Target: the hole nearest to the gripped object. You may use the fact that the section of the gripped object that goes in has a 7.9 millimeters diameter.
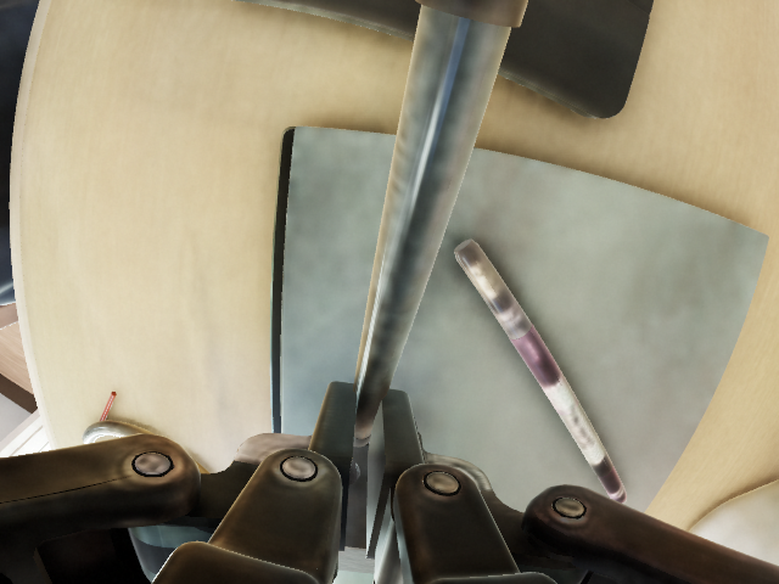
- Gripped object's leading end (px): (358, 435)
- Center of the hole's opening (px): (344, 472)
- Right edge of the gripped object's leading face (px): (370, 435)
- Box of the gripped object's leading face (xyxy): [345, 423, 370, 447]
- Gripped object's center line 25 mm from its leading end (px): (365, 409)
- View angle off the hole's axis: 28.2°
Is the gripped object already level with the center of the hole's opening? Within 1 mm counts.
No
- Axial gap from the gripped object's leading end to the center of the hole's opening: 18.7 mm
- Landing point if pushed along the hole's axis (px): (359, 464)
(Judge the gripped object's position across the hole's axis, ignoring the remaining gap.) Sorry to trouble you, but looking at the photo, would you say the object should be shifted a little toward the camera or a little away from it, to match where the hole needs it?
toward
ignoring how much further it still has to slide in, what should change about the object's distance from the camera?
make it closer
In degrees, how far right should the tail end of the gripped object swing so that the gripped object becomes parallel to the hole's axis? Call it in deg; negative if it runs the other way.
-4.3
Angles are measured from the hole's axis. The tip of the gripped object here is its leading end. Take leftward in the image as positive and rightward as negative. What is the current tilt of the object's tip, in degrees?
4.3°
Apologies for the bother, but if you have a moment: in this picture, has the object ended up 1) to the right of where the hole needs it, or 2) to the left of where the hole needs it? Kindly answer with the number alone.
1
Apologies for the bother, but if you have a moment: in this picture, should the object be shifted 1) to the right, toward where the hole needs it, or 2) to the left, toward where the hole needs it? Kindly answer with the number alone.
2
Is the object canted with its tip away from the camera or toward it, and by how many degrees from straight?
Tip away from the camera, 17.8°
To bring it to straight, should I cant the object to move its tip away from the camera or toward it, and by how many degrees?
Tip toward the camera, 17.8°
